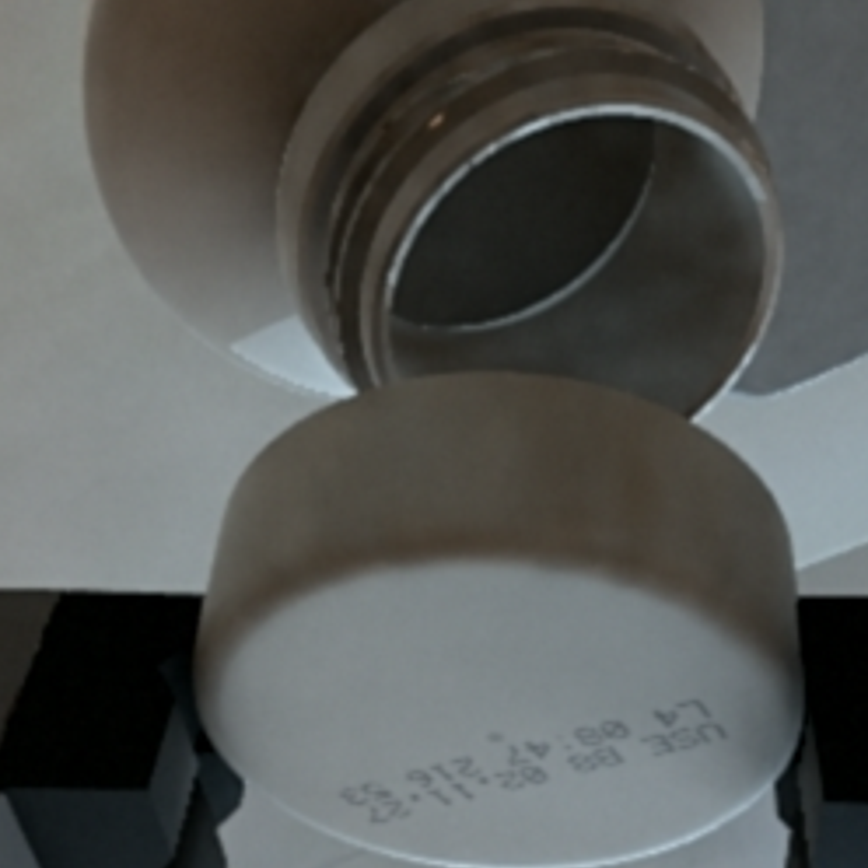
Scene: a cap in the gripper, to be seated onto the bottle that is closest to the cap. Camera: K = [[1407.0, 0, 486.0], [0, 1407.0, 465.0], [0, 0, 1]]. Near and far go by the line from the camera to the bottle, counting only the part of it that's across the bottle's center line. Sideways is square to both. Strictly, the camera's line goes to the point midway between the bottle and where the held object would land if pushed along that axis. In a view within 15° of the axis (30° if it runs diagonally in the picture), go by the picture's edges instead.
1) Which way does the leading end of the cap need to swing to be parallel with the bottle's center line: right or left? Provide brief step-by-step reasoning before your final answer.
Leading end at (504, 573)
10 mm back along its center line: (497, 697)
If it were straight, that would be at (553, 673)
The difference has a component of 61.3 px left
At about 15.81 px/mm, that's 61.3 / 15.81 = 3.9 mm
Its rear end leans asin(3.9 / 10) = 23° that way, so its leading end points right
So: left

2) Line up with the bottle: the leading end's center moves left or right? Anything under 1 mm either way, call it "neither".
right

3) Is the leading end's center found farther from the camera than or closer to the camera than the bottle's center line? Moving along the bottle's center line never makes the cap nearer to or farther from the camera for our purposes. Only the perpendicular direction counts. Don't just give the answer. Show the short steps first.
Leading end at (504, 573), bottle at (585, 306)
Gap along the axis ≈ 16.1 mm
Pushed straight on, it lands at (441, 442)
Its miss has a component of 43.1 px farther from the camera
Scale that way ≈ 10.55 px/mm
Offset = 43.1 / 10.55 = 4.1 mm
So: farther
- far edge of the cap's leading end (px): (607, 719)
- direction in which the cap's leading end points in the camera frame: [0.06, -0.73, 0.68]
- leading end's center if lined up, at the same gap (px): (669, 424)
